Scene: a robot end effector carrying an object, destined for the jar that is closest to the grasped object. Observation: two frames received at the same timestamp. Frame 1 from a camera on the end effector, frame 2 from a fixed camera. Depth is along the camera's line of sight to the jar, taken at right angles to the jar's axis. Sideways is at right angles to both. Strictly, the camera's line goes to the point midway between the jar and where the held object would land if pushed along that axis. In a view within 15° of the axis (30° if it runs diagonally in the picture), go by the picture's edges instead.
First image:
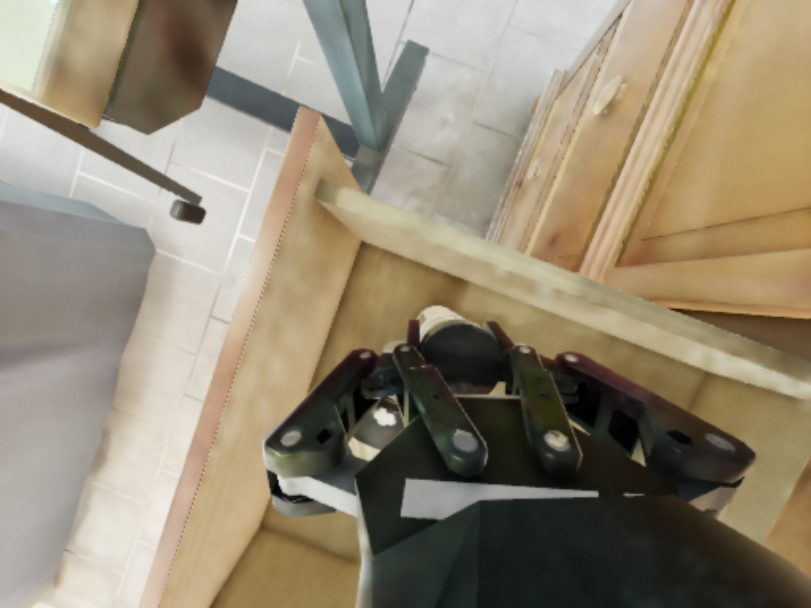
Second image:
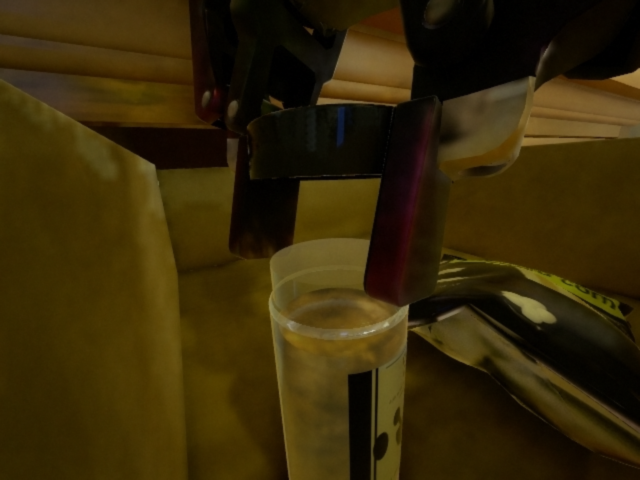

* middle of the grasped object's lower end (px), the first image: (455, 357)
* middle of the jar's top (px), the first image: (450, 348)
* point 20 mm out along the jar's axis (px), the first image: (455, 356)
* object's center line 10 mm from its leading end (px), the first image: (459, 364)
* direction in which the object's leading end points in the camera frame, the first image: [-0.01, -0.14, 0.99]
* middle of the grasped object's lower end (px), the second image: (334, 178)
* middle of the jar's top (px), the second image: (336, 255)
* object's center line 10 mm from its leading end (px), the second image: (334, 139)
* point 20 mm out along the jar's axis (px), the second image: (334, 186)
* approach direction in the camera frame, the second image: [0.04, 0.96, 0.29]
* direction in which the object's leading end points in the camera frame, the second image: [0.03, 0.98, 0.21]
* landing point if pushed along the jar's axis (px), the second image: (336, 255)
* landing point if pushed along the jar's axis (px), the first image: (450, 348)
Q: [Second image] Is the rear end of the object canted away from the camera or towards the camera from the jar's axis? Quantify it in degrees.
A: 4.6° away
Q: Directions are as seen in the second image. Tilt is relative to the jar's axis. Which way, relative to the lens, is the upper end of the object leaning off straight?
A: Away from the lens
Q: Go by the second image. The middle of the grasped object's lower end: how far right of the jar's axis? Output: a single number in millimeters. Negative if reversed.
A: 0.1
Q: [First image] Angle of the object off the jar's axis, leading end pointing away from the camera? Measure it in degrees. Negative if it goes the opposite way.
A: -4.6
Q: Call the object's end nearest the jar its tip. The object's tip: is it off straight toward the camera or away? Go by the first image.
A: Toward, by 4.6°.
